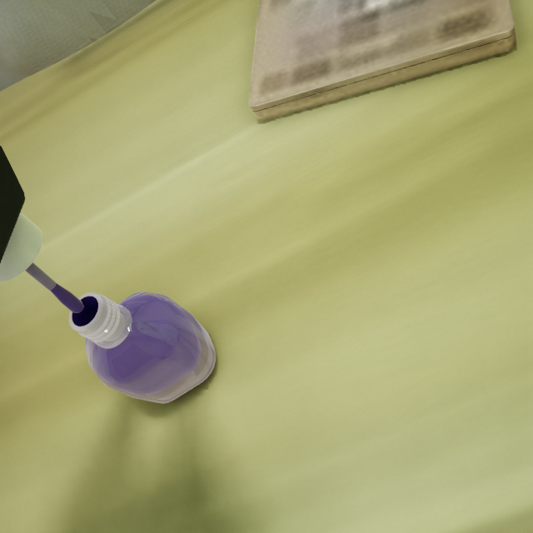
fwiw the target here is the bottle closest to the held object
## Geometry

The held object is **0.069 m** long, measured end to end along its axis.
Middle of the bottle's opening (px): (84, 310)
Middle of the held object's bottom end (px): (79, 308)
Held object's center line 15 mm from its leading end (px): (45, 280)
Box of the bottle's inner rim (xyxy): [72, 296, 97, 325]
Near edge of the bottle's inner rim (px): (94, 316)
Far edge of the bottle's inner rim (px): (75, 305)
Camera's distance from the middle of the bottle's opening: 17.6 cm
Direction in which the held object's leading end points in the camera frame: [0.34, 0.55, 0.76]
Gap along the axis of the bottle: 2 mm
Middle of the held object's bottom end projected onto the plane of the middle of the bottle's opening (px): (84, 311)

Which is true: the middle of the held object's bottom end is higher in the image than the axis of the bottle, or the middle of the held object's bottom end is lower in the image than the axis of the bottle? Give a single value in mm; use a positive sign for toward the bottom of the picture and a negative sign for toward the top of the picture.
0

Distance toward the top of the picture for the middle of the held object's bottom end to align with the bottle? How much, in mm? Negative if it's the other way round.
0

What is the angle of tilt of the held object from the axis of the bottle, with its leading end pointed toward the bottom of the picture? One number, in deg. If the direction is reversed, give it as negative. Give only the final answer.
+8
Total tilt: 8°
